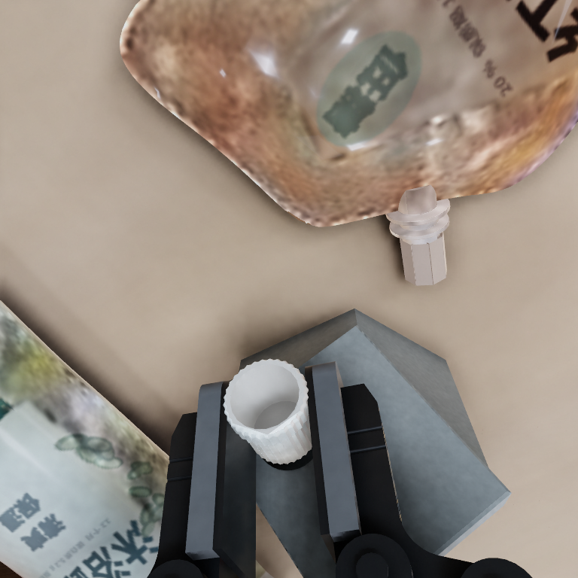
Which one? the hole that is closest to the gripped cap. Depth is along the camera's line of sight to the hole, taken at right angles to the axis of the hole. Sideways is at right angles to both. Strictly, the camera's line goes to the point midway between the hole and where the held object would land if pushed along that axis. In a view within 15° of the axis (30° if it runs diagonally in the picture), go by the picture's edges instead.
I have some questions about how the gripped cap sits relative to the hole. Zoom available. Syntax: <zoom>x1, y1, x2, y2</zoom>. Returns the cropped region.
<zoom>200, 350, 380, 530</zoom>
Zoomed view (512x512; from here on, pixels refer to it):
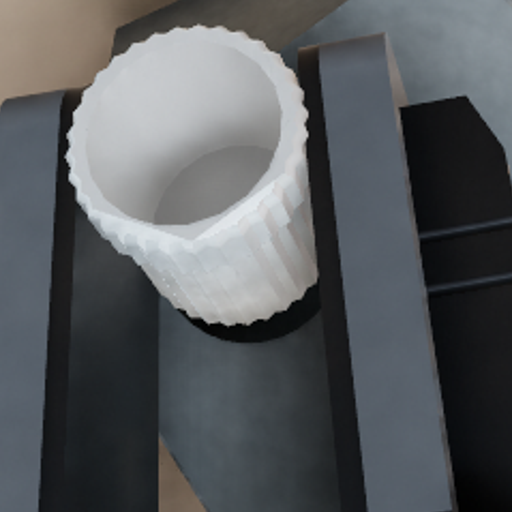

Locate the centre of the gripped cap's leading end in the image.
[241, 232]

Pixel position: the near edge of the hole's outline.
[300, 327]

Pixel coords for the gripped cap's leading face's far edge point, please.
[195, 157]

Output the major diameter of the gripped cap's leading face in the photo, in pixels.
202 px

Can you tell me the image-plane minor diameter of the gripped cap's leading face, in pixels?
183 px

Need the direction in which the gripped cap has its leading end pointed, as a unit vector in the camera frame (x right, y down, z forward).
[0.22, 0.60, 0.77]

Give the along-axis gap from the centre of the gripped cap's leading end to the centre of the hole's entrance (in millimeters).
15.6 mm

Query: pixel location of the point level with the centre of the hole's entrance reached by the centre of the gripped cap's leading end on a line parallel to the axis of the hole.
[274, 288]

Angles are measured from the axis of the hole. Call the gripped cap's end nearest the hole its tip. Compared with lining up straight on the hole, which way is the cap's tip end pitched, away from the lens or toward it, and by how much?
Toward the lens, 6.7°

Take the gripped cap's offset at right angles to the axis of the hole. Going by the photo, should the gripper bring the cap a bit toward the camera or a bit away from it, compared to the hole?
A bit away from the camera, 4.6 mm.

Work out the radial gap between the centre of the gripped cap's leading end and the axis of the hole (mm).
4.6 mm

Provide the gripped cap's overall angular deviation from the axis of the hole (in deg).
6.8 degrees
